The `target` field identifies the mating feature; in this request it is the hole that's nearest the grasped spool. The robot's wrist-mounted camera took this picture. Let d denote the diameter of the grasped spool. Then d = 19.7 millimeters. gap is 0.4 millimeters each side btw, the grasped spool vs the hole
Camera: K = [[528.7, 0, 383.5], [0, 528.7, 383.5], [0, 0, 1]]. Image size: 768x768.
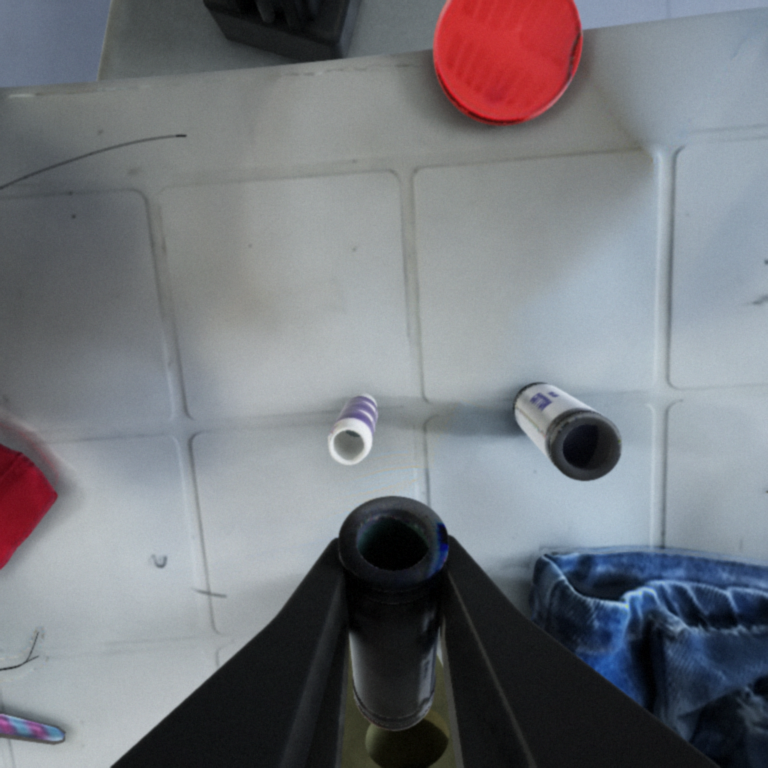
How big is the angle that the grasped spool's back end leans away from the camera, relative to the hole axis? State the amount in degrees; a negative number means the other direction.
-28
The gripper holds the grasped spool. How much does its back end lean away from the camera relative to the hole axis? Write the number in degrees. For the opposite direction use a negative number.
-28
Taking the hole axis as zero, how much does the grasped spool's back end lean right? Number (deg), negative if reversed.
3
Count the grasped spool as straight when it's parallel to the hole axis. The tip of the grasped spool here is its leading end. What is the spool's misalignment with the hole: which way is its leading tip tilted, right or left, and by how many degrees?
Left, 3 degrees
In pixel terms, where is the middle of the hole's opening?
(407, 735)
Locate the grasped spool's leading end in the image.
(394, 685)
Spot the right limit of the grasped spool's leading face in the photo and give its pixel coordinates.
(434, 680)
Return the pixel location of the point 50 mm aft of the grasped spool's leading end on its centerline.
(393, 561)
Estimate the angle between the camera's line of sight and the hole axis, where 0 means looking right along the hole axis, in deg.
47 deg
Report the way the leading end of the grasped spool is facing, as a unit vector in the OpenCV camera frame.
[0.01, 0.80, 0.60]
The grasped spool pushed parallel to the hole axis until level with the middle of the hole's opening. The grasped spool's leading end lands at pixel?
(400, 734)
